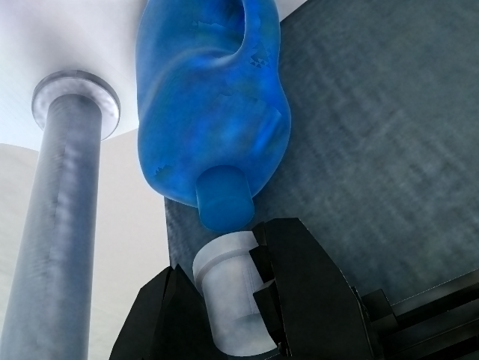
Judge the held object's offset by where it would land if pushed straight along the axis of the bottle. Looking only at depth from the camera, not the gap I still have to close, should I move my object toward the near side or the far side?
Toward the near side.
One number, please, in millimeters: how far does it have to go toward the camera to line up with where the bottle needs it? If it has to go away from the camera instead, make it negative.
+10.3 mm
